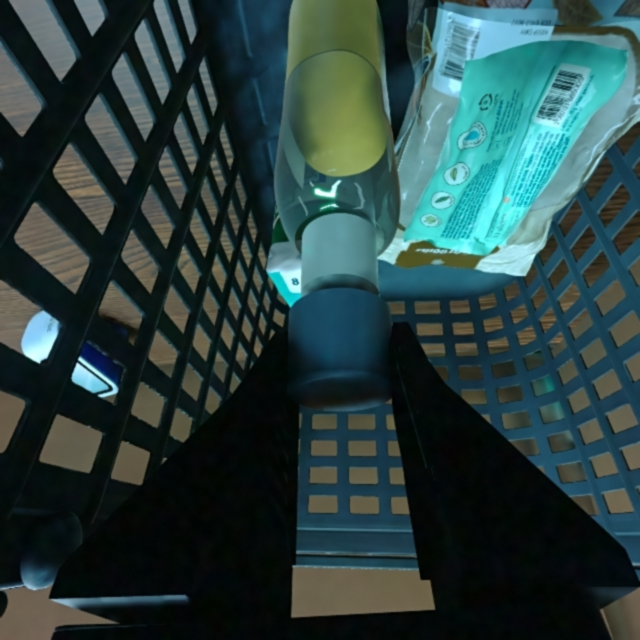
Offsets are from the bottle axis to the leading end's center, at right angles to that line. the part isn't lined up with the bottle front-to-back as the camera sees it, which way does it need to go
back, away from the camera
